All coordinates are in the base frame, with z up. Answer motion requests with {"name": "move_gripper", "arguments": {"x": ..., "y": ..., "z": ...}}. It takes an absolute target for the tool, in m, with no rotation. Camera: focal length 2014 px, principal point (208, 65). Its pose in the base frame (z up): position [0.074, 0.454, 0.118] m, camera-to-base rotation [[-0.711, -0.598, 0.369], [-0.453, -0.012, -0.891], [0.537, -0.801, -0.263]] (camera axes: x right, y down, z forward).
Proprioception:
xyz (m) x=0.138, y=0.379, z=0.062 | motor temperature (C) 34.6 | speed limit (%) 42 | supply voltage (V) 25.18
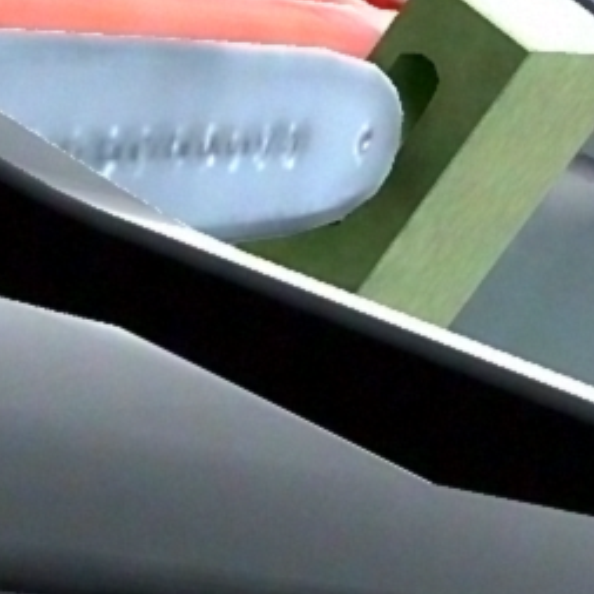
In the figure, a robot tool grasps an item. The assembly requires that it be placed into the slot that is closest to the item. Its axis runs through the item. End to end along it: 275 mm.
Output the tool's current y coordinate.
0.379
